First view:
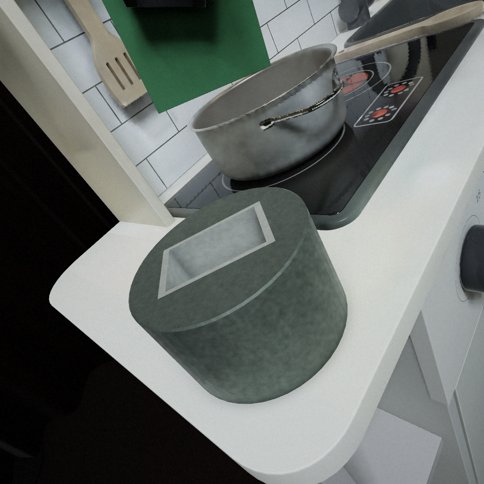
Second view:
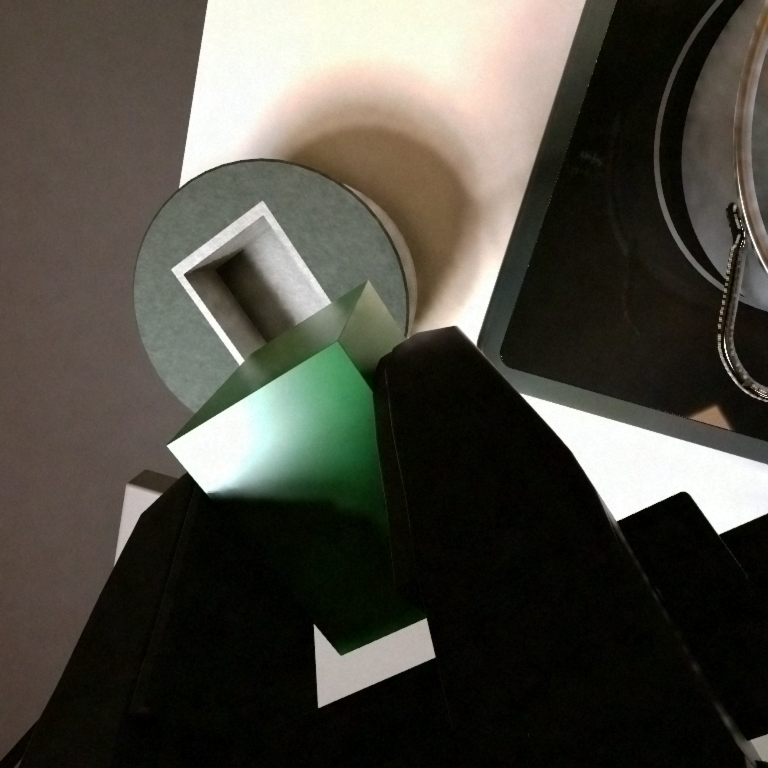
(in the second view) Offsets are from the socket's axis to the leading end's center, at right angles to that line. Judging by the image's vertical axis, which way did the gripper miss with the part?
Down
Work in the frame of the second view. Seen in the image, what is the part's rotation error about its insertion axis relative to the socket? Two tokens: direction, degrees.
clockwise 2
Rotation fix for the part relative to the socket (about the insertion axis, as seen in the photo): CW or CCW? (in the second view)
CCW
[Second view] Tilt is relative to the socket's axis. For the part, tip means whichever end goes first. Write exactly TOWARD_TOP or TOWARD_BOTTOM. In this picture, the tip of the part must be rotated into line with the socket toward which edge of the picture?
TOWARD_BOTTOM
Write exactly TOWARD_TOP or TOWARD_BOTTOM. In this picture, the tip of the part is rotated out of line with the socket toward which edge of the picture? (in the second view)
TOWARD_TOP
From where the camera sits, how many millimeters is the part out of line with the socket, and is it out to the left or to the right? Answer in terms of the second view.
32.6 mm, to the right
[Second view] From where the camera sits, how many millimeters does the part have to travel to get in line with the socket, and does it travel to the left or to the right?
32.6 mm, to the left
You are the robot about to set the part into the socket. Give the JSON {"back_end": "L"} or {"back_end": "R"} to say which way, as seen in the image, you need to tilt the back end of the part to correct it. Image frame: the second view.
{"back_end": "L"}
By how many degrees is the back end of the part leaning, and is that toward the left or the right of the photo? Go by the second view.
2°, toward the right.
